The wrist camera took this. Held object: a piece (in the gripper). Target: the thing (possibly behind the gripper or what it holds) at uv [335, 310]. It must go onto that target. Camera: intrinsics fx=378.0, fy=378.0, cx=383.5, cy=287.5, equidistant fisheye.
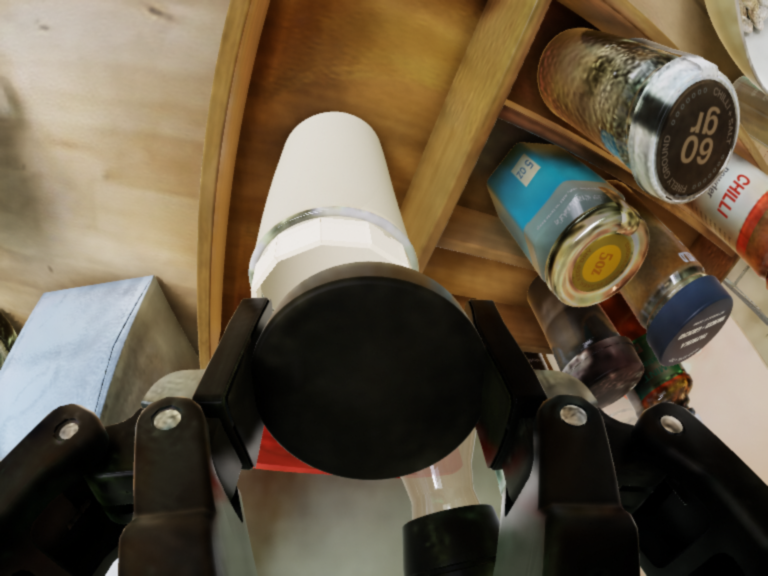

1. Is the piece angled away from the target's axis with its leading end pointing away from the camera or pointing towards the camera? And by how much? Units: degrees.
25° away
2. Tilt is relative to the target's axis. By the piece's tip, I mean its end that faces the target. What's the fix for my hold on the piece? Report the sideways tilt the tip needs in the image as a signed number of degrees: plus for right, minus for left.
-4°
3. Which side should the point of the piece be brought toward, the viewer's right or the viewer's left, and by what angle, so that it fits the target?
The viewer's left, 4°
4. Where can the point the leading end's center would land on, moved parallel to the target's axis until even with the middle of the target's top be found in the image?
[362, 314]
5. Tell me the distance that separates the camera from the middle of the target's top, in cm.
9.8 cm
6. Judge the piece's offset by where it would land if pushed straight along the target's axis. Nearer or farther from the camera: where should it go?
nearer
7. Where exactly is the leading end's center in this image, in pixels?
[369, 366]
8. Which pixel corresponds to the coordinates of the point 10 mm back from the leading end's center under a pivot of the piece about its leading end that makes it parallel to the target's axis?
[374, 402]
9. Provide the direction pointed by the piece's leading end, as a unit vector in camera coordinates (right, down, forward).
[-0.05, -0.29, 0.96]
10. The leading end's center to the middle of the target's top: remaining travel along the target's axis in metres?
0.0170 m
